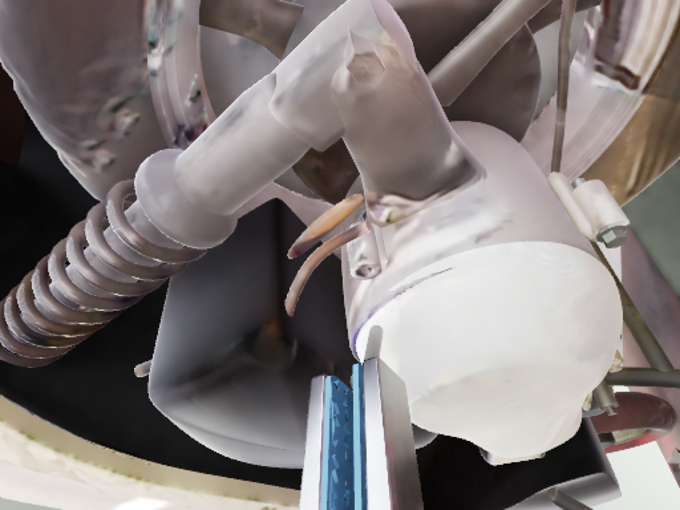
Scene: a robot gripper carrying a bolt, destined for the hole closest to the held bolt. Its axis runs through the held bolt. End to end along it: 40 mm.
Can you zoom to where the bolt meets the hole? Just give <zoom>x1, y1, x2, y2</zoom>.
<zoom>320, 220, 470, 370</zoom>
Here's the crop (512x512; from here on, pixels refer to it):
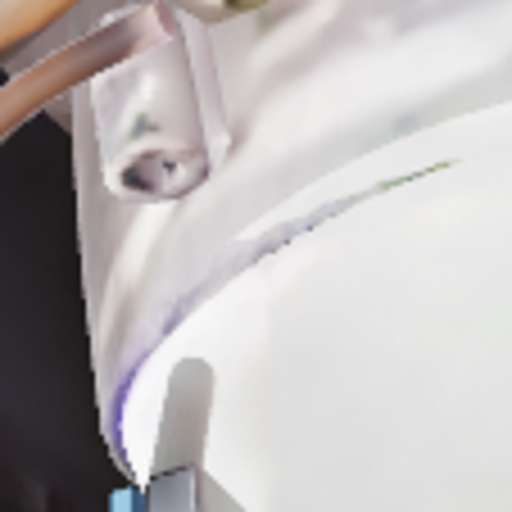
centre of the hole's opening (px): [158, 175]
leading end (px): [193, 373]
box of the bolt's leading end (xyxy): [169, 353, 216, 393]
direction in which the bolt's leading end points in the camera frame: [0.18, -0.37, 0.91]
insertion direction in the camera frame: [-0.09, -0.79, 0.60]
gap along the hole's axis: 30 mm
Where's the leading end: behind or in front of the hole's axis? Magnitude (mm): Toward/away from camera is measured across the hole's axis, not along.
1 mm behind
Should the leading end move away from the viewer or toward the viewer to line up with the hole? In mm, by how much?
1 mm toward
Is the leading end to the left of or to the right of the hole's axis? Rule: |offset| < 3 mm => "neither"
neither
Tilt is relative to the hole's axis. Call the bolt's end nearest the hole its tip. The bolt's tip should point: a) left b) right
a
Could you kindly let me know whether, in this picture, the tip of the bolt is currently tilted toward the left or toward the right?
The tip is tilted toward the right.
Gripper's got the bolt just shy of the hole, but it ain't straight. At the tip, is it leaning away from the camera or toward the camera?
Away
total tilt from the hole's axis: 34°
